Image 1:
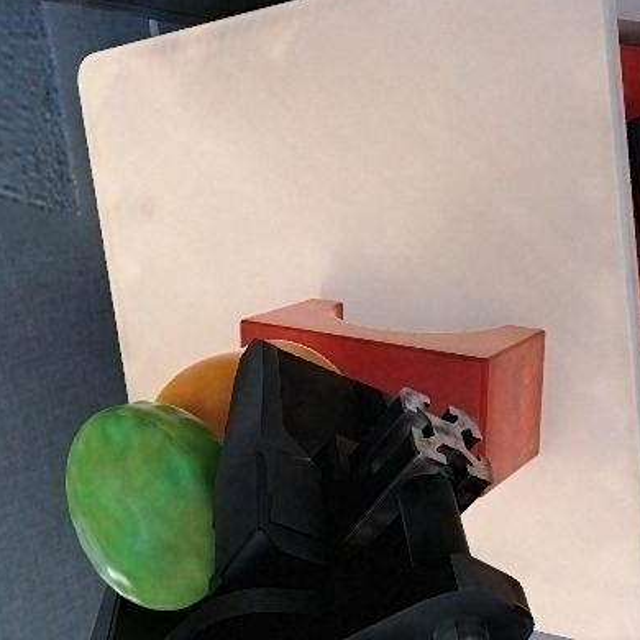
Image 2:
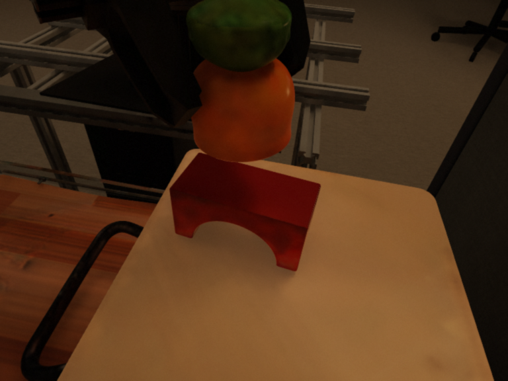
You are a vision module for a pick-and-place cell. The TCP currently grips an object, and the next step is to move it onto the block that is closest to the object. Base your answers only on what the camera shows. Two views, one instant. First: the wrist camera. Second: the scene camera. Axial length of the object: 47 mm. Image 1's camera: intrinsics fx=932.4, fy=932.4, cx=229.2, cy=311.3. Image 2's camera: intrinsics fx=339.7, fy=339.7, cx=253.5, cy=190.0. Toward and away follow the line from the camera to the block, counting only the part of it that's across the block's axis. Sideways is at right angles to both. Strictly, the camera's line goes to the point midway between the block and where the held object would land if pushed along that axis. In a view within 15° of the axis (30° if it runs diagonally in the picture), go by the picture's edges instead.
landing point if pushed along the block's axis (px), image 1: (360, 399)
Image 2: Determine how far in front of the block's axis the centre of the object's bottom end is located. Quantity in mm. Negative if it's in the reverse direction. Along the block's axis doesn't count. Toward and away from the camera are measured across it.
0
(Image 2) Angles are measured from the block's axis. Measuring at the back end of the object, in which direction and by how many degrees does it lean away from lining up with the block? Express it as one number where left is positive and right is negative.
+4°
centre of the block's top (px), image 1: (349, 402)
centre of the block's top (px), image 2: (247, 185)
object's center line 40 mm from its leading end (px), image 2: (239, 20)
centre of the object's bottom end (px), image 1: (286, 434)
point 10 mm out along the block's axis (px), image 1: (323, 415)
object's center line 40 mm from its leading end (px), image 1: (148, 505)
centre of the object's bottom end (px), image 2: (242, 133)
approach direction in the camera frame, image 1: [0.63, -0.18, 0.75]
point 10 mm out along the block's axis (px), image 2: (248, 167)
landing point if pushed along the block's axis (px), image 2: (240, 186)
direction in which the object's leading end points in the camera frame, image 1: [0.58, -0.17, 0.79]
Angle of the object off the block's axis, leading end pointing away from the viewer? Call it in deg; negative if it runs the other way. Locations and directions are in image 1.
4
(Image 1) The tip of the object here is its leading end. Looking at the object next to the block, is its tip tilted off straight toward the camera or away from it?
Its tip is tilted off away from the camera.
